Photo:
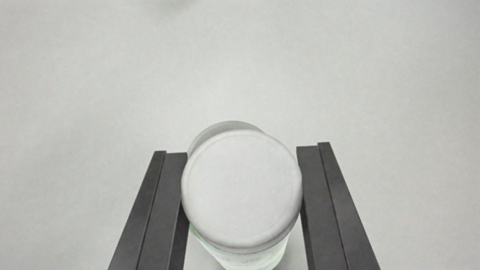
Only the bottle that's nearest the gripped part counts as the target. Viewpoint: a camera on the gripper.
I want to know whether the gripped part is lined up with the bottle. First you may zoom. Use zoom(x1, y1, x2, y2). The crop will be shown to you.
zoom(100, 0, 370, 270)
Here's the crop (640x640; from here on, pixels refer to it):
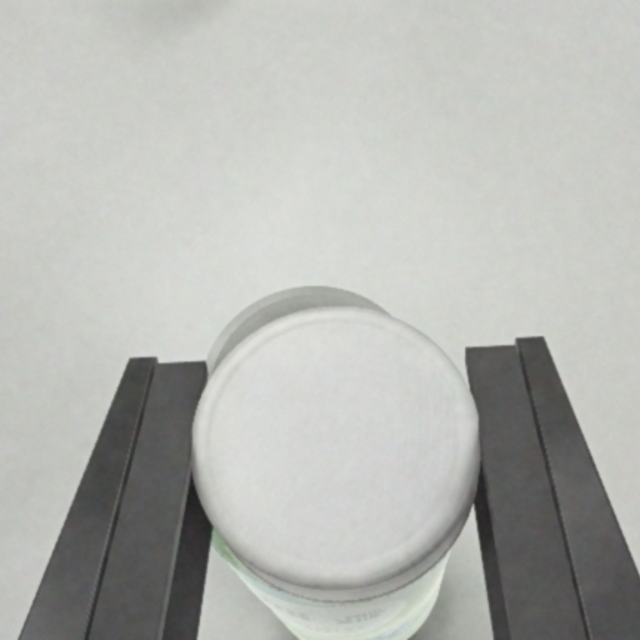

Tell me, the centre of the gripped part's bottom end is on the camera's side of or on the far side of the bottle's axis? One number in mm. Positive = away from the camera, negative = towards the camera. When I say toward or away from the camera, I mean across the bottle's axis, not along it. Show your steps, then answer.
Bottom at (339, 460), bottle at (310, 386)
Gap along the axis ≈ 1.6 mm
Pushed straight on, it lands at (340, 463)
Its miss has a component of 81.6 px towards the camera
Scale that way ≈ 6.31 px/mm
Offset = 81.6 / 6.31 = 12.9 mm
Final answer: -12.9

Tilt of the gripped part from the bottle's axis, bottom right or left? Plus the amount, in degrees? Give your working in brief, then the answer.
Bottom at (339, 460)
10 mm back along its center line: (335, 442)
If it were straight, that would be at (336, 442)
The difference has a component of 0.9 px left
At about 7.25 px/mm, that's 0.9 / 7.25 = 0.1 mm
Its tail end leans asin(0.1 / 10) = 1° that way, so its bottom points right
Final answer: 1 degree right

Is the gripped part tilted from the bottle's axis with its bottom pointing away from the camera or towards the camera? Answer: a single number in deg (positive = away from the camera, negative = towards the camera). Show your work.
If it were straight, the gripped part would be seen about 15° from end-on
It's seen about 15° from end-on
Its tail end leans 15 - 15 = 0°
Final answer: 0
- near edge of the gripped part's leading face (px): (370, 600)
